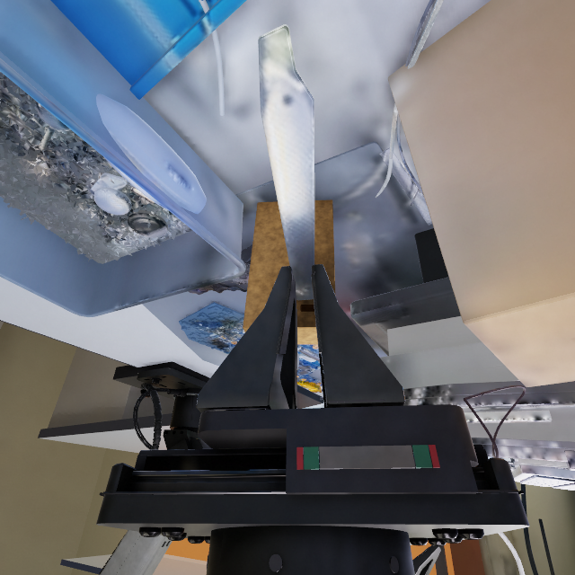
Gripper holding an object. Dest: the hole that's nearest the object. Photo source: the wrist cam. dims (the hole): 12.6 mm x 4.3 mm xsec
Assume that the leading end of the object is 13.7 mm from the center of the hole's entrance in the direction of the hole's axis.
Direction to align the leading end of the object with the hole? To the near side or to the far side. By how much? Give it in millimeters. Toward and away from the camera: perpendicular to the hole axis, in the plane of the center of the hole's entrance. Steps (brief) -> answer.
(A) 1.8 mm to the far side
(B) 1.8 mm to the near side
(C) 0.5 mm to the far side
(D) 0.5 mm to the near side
Leading end at (305, 298), hole at (311, 307)
Gap along the axis ≈ 13.7 mm
Pushed straight in, it lands at (306, 311)
Its miss has a component of 2.9 px to the near side
Scale that way ≈ 1.65 px/mm
Offset = 2.9 / 1.65 = 1.8 mm
So: A
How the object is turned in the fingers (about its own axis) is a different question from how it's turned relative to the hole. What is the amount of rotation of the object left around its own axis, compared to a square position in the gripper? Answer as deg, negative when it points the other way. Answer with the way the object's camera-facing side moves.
-1
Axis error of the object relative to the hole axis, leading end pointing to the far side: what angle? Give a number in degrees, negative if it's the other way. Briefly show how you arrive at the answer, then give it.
Leading end at (305, 298)
50 mm back along its center line: (299, 225)
If it were straight, that would be at (299, 235)
The difference has a component of 10.3 px to the far side
At about 1.98 px/mm, that's 10.3 / 1.98 = 5.2 mm
Its back end leans asin(5.2 / 50) = 6° that way, so its leading end points to the near side
So: -6
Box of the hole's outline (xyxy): [300, 304, 323, 311]
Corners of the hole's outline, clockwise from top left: (300, 304), (323, 304), (323, 311), (300, 311)
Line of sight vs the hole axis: 28 degrees
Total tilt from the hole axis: 6 degrees
